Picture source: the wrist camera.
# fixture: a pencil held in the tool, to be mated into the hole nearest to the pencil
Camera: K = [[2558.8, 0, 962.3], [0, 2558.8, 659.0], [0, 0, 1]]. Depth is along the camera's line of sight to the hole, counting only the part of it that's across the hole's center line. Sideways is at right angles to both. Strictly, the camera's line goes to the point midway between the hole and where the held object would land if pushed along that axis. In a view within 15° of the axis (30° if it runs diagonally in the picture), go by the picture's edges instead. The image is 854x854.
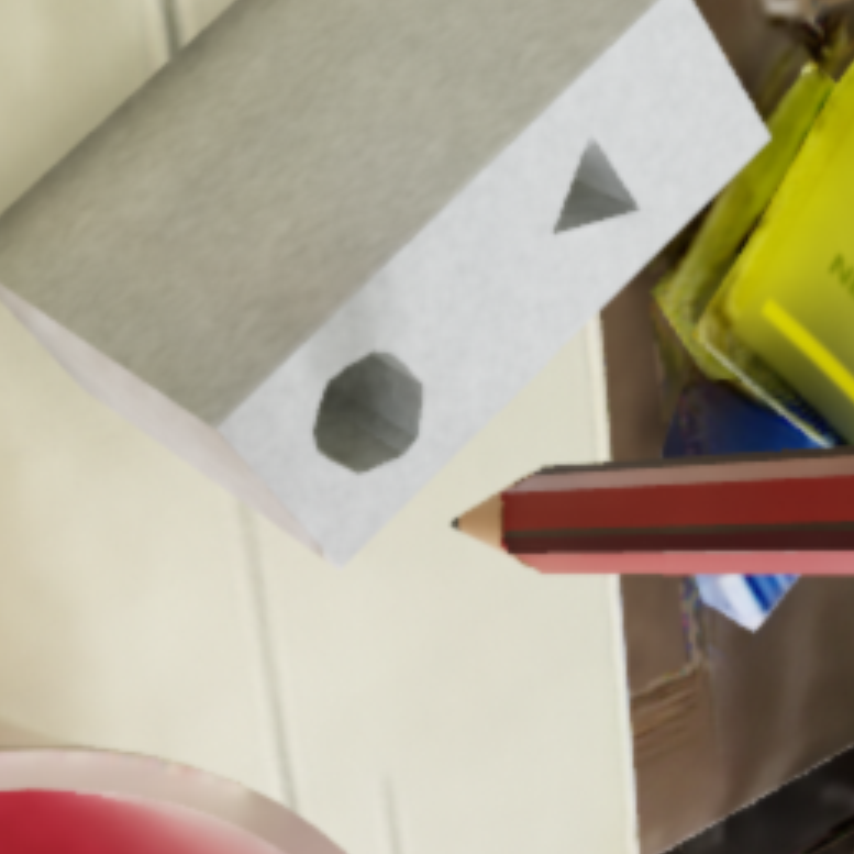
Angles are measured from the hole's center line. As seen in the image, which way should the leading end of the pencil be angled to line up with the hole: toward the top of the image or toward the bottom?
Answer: top

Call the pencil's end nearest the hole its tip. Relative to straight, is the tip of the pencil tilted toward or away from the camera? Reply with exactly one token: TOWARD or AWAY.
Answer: AWAY

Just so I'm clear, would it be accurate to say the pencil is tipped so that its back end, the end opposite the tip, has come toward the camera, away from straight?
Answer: Yes

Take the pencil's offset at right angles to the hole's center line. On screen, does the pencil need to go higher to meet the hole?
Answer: Yes

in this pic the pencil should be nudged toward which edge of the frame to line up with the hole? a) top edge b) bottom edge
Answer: a
